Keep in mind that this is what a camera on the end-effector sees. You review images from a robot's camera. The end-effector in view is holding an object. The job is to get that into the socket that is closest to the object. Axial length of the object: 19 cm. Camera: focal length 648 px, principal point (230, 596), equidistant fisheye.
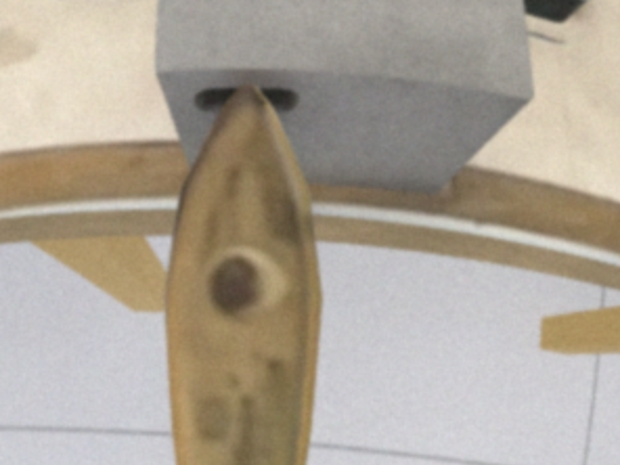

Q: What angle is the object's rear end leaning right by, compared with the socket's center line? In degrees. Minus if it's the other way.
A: 0
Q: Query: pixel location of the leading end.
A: (247, 89)
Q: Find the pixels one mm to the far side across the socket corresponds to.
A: 2.4
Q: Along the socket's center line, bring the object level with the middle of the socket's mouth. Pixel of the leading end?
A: (247, 83)
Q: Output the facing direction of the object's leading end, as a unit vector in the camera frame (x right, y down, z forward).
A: [0.01, -0.95, -0.31]
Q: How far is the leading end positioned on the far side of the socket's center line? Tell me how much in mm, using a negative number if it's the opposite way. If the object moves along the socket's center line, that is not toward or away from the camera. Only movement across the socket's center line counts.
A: -7
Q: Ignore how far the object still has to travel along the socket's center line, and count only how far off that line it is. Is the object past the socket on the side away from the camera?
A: No
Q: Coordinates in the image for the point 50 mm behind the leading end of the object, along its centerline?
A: (243, 401)
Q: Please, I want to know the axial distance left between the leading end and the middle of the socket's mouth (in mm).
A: 1 mm
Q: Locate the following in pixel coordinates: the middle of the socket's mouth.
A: (246, 100)
